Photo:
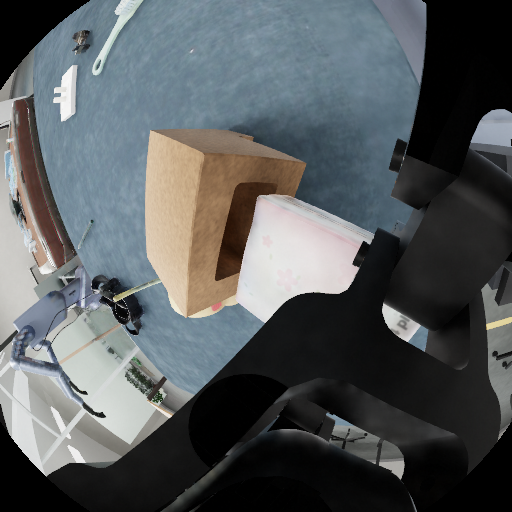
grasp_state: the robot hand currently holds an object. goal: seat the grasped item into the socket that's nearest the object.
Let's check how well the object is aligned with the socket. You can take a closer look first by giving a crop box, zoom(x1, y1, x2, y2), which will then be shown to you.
zoom(212, 180, 512, 480)
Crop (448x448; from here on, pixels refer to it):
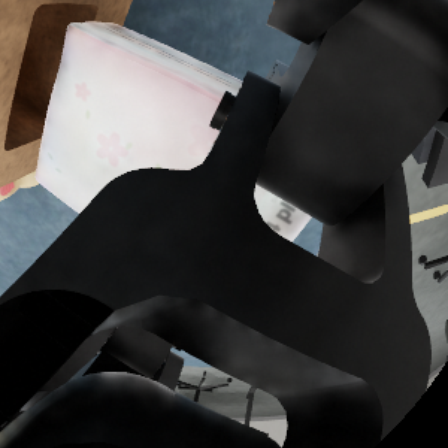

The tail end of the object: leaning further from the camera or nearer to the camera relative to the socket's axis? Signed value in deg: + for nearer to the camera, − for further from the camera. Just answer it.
-1

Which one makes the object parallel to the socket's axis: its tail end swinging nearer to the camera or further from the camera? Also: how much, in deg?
Nearer, 1°

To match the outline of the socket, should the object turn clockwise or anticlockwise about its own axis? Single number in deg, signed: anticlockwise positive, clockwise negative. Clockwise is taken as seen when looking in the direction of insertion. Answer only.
4

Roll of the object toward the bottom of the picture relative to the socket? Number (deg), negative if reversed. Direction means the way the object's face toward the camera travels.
-4

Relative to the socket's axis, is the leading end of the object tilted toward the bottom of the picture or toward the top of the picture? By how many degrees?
Down, 9°

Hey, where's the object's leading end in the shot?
(68, 100)

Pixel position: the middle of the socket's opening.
(48, 81)

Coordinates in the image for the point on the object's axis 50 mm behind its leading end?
(215, 185)

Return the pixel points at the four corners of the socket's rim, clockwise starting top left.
(33, 4), (100, 3), (57, 131), (2, 154)

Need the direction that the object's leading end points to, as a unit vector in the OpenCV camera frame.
[-0.76, -0.46, 0.45]

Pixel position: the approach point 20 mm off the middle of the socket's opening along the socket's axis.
(91, 117)

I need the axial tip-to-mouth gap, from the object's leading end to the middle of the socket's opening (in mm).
10.4 mm

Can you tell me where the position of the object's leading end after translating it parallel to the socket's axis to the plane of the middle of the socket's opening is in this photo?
(47, 82)
